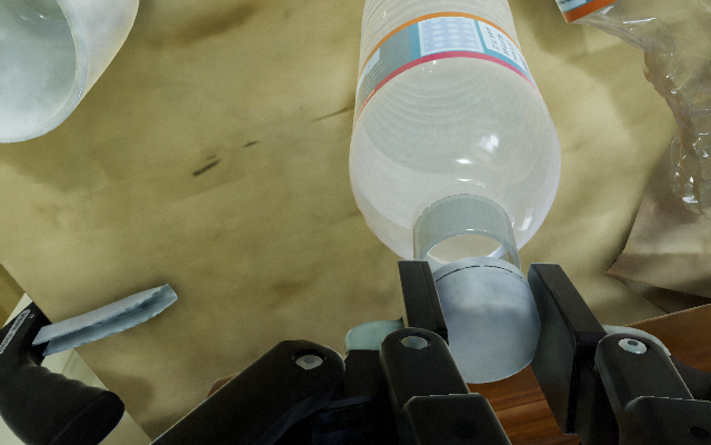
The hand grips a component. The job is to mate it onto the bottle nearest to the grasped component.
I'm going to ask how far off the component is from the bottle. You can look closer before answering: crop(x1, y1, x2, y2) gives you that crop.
crop(370, 140, 590, 360)
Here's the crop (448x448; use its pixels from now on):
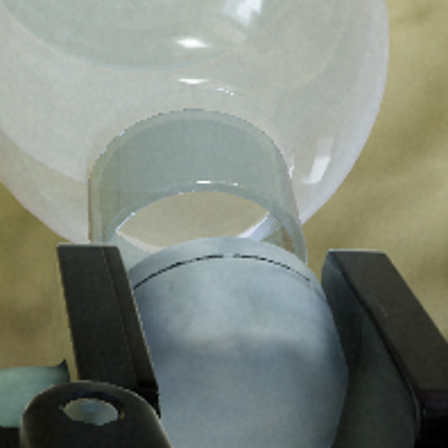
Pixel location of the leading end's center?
(210, 323)
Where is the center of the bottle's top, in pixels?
(198, 268)
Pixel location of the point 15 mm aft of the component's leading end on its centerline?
(232, 416)
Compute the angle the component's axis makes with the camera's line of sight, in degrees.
43°
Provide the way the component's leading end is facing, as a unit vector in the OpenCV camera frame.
[-0.03, -0.58, 0.81]
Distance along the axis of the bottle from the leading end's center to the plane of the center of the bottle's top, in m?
0.0102 m
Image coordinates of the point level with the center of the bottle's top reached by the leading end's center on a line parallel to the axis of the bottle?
(202, 268)
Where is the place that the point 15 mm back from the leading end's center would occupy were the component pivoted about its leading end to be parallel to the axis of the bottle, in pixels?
(222, 415)
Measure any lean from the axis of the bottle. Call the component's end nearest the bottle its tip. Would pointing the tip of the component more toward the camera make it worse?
Yes
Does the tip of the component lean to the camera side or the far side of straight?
It leans to the camera side, by 2°.
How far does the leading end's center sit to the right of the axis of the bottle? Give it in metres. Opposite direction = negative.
0.0005
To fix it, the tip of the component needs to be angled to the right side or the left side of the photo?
It needs to be angled to the right side.
